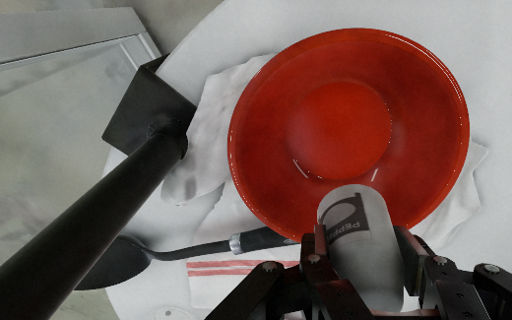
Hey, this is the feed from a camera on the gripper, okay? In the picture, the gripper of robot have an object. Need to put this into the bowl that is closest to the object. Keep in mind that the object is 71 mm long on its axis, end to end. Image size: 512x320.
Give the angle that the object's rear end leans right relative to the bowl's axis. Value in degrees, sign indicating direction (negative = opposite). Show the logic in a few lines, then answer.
Leading end at [351, 213]
50 mm back along its center line: [364, 273]
If it were straight, that would be at [363, 274]
The difference has a component of 1.3 px right
At about 2.02 px/mm, that's 1.3 / 2.02 = 0.6 mm
Its rear end leans asin(0.6 / 50) = 1° that way, so its leading end points left
Answer: 1
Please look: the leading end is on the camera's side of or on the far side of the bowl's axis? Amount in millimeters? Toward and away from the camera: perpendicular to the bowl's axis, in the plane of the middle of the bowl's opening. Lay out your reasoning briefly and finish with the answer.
Leading end at [351, 213], bowl at [346, 164]
Gap along the axis ≈ 30.2 mm
Pushed straight in, it lands at [346, 188]
Its miss has a component of 23.3 px away from the camera
Scale that way ≈ 1.21 px/mm
Offset = 23.3 / 1.21 = 19.3 mm
Answer: 19.3 mm to the far side
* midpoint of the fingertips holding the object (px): [356, 239]
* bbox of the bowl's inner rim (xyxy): [235, 40, 461, 244]
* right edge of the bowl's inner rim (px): [461, 138]
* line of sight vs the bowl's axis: 29 deg
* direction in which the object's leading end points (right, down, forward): [0.00, -0.55, 0.84]
